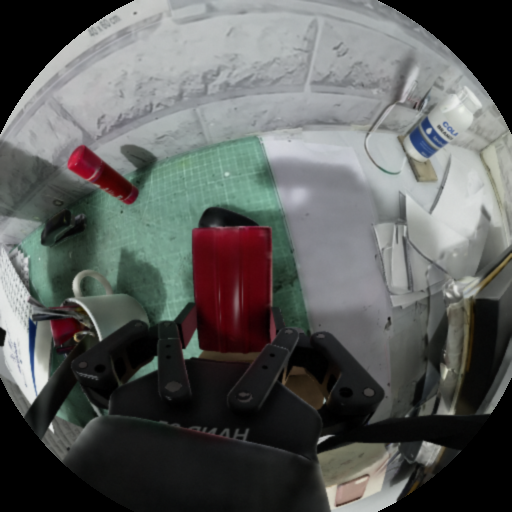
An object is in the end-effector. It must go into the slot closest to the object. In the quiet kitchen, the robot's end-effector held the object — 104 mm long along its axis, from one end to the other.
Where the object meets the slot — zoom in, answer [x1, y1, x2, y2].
[110, 160, 350, 400]
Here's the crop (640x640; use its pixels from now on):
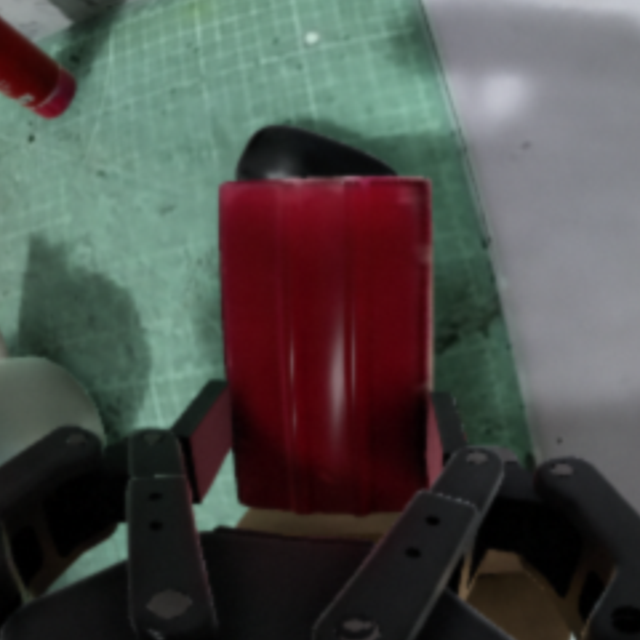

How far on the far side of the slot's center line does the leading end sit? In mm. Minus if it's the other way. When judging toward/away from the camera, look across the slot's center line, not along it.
4

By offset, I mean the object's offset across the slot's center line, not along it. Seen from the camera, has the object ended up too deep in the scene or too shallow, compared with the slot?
Too deep

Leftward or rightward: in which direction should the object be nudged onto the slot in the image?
Rightward

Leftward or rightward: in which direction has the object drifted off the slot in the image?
Leftward

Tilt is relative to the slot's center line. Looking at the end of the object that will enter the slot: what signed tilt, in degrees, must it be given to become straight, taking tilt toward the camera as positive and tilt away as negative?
9°

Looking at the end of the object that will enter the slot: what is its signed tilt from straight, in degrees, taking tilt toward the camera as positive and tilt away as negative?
-9°

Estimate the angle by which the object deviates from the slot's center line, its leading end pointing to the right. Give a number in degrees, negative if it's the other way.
-1

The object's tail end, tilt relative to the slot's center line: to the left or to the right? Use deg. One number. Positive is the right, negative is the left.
1
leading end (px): (332, 513)
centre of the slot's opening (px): (378, 538)
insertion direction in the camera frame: [0.04, 0.99, -0.11]
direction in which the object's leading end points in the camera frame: [0.01, 1.00, 0.05]
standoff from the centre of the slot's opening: 8 mm
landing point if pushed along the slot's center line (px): (334, 535)
